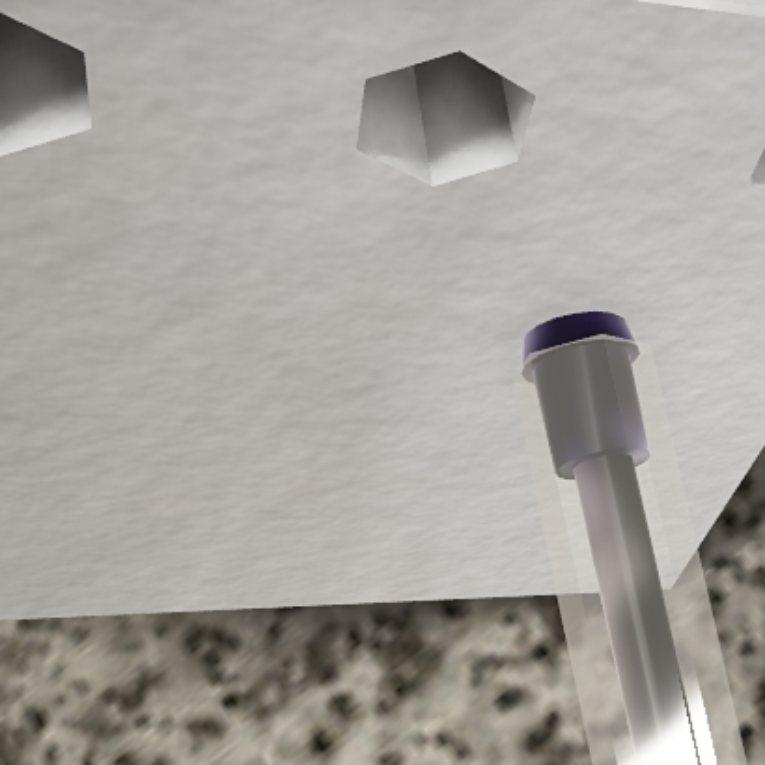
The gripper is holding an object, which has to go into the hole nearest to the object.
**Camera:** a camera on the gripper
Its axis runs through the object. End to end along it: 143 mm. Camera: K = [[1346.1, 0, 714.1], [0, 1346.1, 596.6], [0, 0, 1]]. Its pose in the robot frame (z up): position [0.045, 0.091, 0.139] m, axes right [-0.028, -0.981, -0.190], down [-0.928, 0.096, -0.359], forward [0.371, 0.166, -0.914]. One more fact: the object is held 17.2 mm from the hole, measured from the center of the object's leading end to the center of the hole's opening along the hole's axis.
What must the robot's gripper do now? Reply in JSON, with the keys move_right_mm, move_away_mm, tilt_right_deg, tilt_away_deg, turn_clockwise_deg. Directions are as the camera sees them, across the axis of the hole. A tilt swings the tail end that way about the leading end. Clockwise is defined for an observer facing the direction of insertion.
{"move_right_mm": -5.2, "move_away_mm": 0.7, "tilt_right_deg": -2, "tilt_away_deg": -14, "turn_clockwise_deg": 0}

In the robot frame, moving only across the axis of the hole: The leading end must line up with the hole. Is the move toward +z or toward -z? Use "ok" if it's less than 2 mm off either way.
ok

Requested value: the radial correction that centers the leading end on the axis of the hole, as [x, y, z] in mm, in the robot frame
[-0.9, 5.2, 0.5]

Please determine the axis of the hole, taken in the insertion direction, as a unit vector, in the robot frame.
[0.98, 0.18, 0.00]

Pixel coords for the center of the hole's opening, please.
(445, 122)

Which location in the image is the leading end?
(573, 330)

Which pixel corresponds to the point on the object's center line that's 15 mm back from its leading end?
(629, 585)

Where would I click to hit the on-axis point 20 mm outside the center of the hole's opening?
(490, 393)

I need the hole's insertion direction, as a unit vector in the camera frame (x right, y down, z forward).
[-0.20, -0.90, 0.39]

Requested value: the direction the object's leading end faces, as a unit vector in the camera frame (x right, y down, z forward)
[-0.22, -0.96, 0.16]

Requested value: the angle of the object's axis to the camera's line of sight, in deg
69

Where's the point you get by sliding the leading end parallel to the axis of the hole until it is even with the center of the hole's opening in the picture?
(528, 102)

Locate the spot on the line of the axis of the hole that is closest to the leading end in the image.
(483, 352)

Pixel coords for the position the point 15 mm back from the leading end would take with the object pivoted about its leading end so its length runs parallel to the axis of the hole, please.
(620, 565)
